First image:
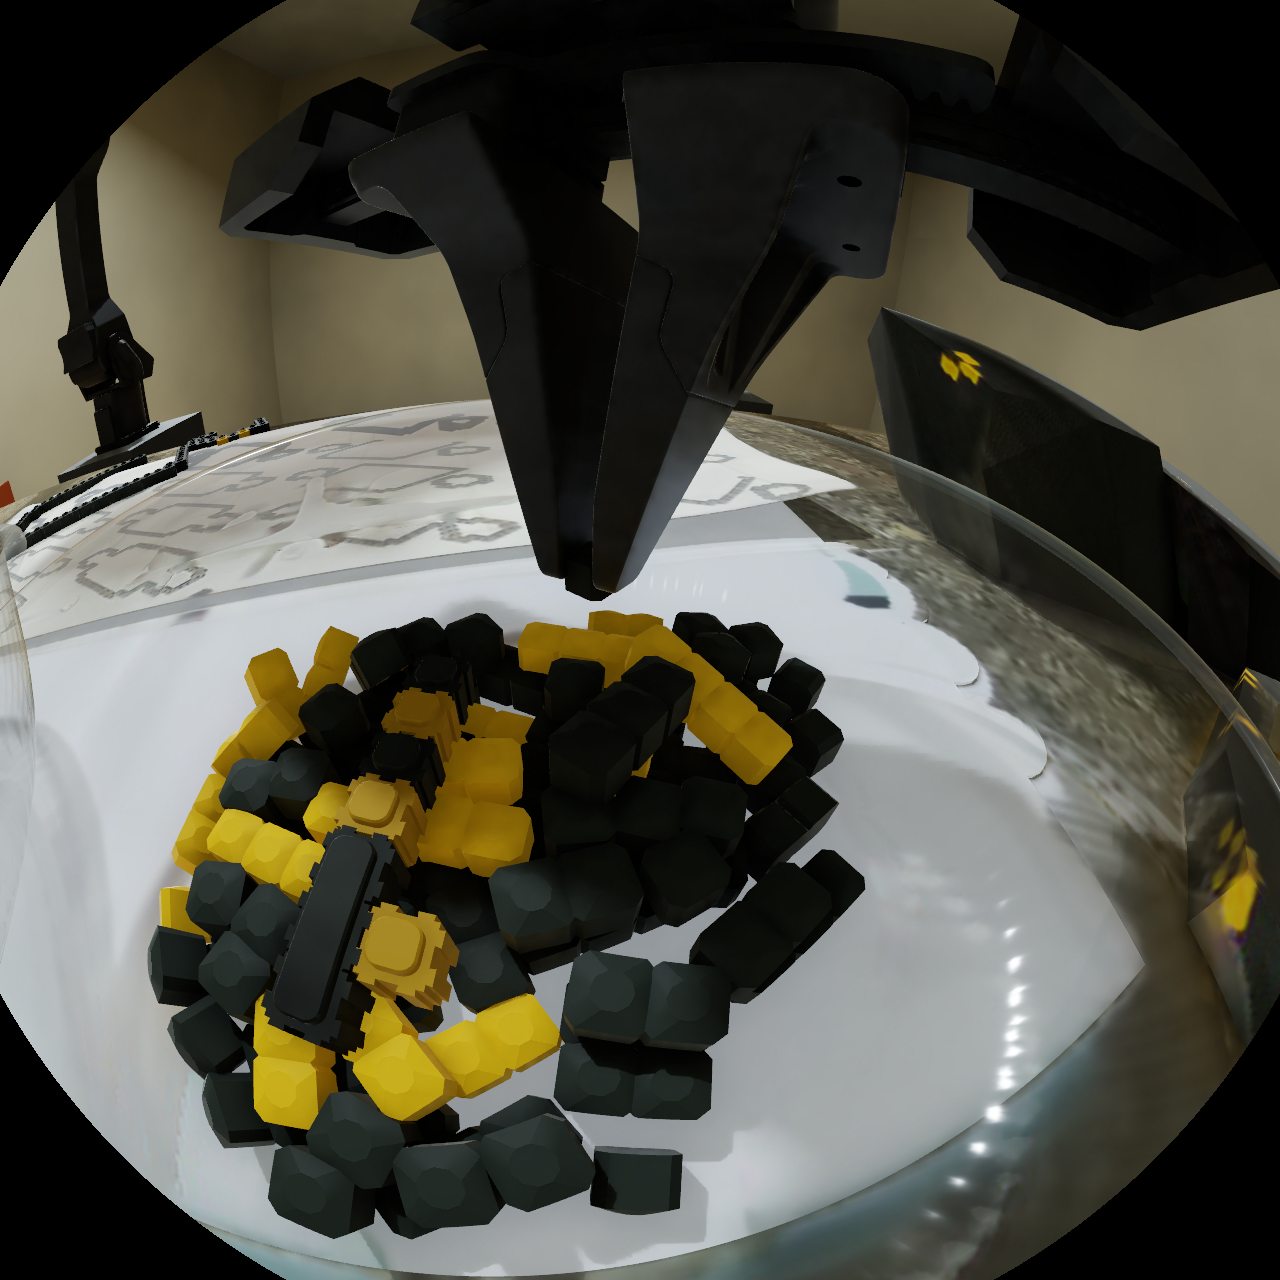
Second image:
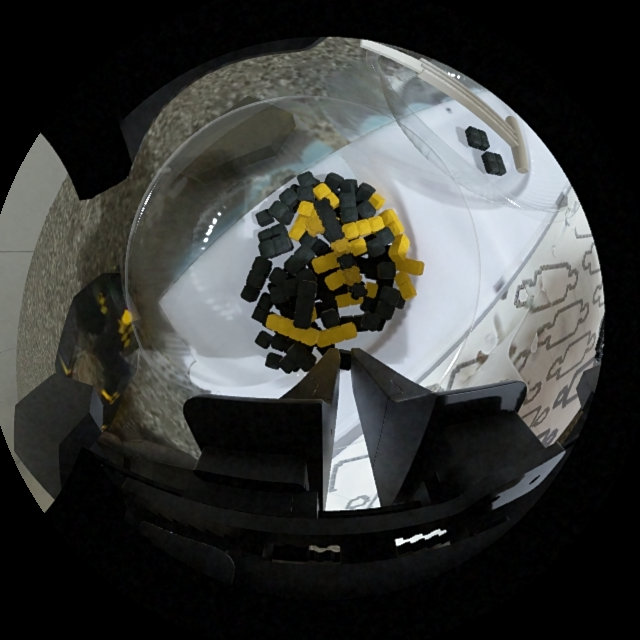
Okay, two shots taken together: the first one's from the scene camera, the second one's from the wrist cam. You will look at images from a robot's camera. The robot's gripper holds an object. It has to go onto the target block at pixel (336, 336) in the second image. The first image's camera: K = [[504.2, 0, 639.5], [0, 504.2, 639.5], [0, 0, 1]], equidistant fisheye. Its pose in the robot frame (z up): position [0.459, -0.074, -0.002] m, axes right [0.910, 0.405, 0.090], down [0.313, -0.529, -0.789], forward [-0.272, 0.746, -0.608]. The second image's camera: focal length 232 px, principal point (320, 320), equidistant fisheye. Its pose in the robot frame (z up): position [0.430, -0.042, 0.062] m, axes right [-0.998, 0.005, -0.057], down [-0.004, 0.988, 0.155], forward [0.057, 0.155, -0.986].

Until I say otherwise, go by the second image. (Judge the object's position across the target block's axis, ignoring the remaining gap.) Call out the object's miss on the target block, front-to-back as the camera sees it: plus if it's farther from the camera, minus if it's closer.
+11 mm
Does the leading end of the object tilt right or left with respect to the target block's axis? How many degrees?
3° left
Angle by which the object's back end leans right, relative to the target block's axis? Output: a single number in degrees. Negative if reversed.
3
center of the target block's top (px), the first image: (582, 637)
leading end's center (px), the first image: (593, 585)
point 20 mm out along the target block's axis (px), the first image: (586, 526)
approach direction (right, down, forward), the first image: [-0.09, 0.79, 0.61]
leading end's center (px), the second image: (343, 357)
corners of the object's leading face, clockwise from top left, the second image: (337, 348), (353, 351), (349, 366), (333, 363)
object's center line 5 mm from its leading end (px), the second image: (344, 360)
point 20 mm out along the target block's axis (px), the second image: (337, 346)
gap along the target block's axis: 4 mm
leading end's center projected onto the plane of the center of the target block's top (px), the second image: (343, 355)
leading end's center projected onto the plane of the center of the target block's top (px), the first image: (593, 602)
